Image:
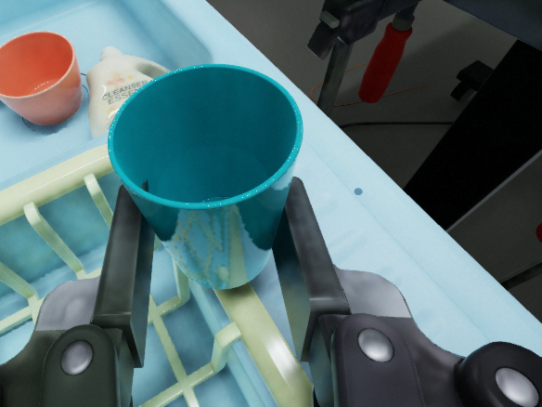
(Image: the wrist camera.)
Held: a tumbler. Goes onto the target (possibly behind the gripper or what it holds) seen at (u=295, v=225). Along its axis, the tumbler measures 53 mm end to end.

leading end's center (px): [221, 240]
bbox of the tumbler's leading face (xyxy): [172, 198, 271, 290]
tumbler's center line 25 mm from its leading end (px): [213, 196]
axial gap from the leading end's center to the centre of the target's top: 14.2 mm
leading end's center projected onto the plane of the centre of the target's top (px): [222, 256]
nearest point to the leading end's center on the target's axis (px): [301, 207]
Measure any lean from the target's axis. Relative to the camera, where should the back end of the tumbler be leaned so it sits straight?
Toward the camera
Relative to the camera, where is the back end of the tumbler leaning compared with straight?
Away from the camera
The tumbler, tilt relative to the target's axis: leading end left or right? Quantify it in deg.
4° right
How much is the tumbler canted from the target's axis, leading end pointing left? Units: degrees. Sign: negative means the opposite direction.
-4
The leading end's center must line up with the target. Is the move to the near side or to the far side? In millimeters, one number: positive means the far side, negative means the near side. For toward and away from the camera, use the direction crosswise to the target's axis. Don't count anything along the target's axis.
16.7
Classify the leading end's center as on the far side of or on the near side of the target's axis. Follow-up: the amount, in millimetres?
16.7 mm to the near side
